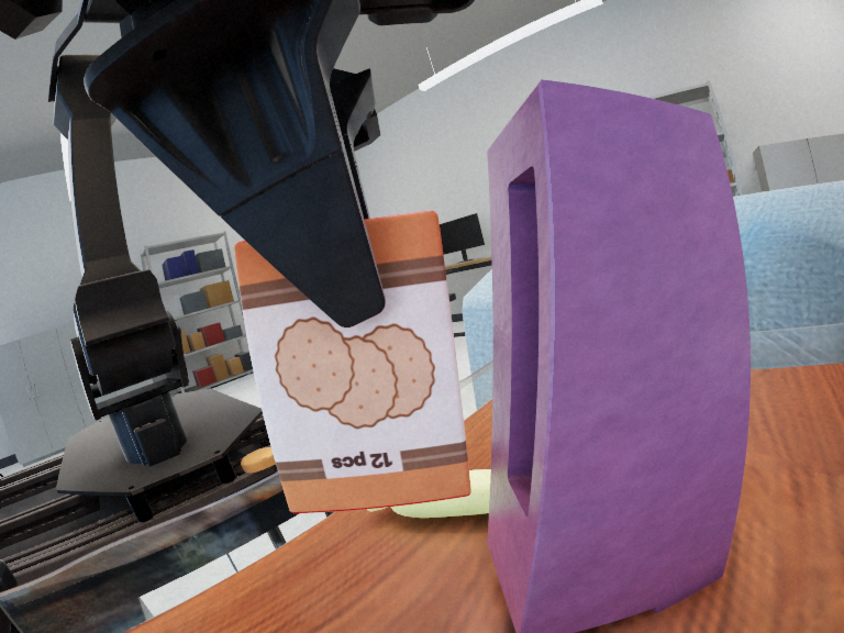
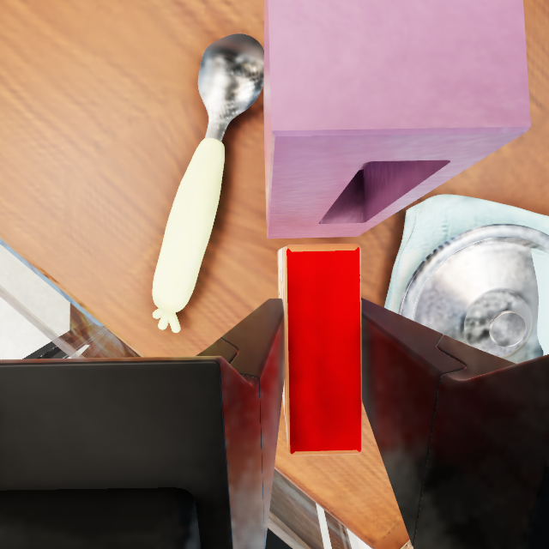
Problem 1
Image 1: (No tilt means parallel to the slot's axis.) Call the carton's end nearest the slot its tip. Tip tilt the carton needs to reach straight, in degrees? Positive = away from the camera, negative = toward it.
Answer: +2°
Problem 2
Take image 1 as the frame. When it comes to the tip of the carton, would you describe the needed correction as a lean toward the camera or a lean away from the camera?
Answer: Away
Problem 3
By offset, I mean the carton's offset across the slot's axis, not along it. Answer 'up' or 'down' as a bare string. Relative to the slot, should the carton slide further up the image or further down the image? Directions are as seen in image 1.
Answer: up
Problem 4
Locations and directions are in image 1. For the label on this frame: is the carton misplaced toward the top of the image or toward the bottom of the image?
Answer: Bottom
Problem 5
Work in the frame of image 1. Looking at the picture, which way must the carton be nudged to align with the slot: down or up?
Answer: Up
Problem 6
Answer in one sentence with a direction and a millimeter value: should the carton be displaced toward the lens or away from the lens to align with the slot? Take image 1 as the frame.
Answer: It should be displaced 18.1 mm toward the lens.
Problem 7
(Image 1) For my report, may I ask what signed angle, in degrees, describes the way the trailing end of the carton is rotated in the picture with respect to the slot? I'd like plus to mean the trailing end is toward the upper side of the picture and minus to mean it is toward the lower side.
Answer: -6°
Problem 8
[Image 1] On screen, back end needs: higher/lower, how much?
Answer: Higher, 6°
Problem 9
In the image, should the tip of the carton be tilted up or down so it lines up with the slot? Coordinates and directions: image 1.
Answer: down
